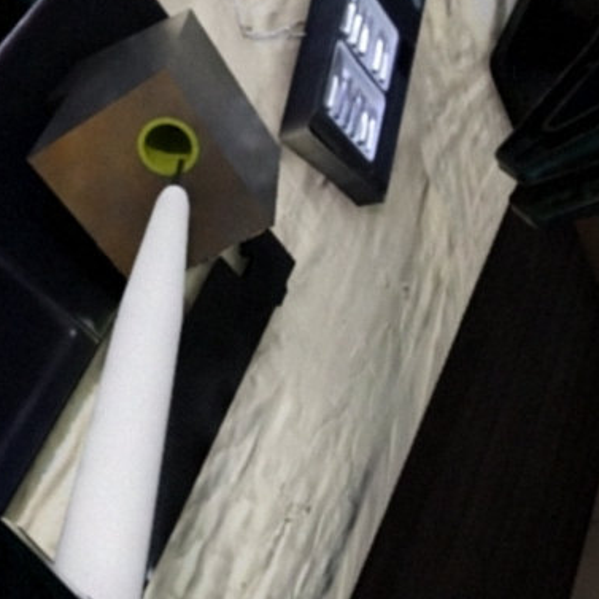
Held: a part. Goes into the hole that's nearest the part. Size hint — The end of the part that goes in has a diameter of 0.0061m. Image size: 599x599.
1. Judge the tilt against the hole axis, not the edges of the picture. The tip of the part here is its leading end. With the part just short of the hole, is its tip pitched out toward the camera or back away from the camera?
Back away from the camera
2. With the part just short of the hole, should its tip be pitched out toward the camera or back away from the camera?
Out toward the camera
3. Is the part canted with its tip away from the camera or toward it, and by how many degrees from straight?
Tip away from the camera, 3°
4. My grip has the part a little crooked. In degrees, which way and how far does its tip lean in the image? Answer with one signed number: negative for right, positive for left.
2°
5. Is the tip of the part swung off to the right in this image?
No.
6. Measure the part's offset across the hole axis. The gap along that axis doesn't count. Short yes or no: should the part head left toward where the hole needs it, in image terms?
Yes
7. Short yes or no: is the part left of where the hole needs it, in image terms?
No
